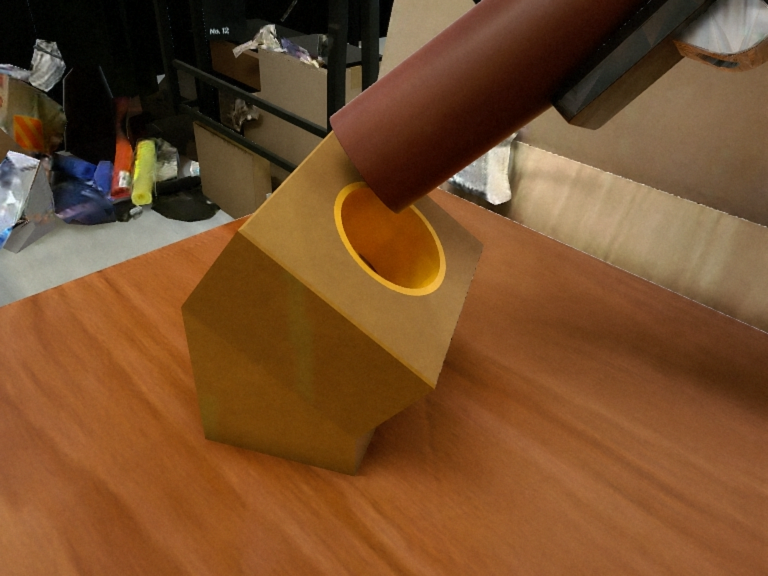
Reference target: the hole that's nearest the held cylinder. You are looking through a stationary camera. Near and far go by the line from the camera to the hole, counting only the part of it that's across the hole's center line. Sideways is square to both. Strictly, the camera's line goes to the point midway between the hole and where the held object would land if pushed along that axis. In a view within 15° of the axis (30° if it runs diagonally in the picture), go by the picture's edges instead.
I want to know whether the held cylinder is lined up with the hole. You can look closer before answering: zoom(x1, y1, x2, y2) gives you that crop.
zoom(210, 0, 660, 450)
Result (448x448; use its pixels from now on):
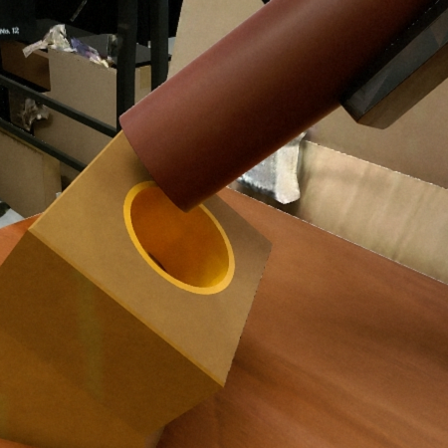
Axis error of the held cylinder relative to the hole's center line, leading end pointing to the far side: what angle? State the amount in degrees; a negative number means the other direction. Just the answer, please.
-25
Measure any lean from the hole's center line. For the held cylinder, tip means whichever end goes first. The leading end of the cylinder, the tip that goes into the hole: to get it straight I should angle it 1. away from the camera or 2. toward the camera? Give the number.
1
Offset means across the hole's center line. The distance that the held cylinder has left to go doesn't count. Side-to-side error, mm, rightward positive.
-15.9 mm
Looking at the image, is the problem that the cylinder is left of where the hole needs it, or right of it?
It's left of it.
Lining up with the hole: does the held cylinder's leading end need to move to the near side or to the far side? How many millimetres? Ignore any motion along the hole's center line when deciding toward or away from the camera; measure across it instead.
Near side, 2.8 mm
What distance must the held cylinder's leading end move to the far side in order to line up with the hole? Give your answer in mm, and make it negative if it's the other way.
-2.8
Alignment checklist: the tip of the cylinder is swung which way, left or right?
left
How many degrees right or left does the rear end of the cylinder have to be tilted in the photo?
11° left.
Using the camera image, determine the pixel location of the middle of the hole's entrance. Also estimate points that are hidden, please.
[181, 235]
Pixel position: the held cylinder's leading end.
[154, 165]
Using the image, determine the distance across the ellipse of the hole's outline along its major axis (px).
121 px
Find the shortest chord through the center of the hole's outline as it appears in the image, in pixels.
71 px
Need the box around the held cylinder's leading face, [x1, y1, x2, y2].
[118, 116, 188, 213]
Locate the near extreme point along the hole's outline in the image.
[157, 265]
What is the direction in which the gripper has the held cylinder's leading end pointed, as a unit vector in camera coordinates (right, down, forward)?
[-0.81, 0.54, 0.23]
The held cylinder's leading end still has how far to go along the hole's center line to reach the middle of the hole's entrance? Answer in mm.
7.0 mm
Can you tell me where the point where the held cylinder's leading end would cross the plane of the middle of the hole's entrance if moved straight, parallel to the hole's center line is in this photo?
[138, 184]
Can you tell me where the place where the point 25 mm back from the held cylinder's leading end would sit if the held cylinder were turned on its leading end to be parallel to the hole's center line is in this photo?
[222, 88]
